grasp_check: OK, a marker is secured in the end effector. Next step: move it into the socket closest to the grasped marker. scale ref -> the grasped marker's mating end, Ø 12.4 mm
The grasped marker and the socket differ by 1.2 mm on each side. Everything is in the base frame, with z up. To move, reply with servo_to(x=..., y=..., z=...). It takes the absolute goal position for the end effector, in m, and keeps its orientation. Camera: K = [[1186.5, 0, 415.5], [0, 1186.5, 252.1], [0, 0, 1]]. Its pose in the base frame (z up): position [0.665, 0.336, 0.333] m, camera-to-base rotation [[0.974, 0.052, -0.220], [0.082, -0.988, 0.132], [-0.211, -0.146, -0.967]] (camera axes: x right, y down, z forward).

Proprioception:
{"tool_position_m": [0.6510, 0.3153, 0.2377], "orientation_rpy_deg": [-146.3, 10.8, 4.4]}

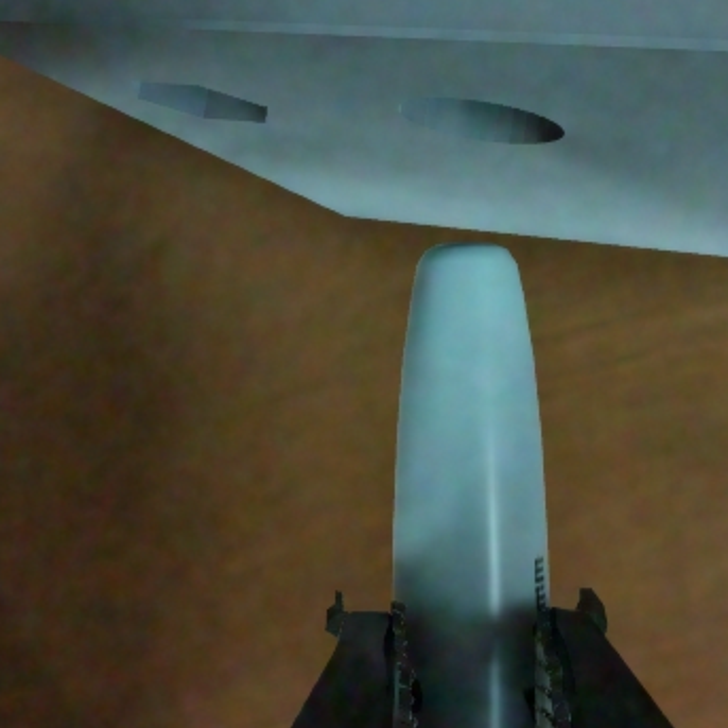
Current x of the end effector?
0.6510
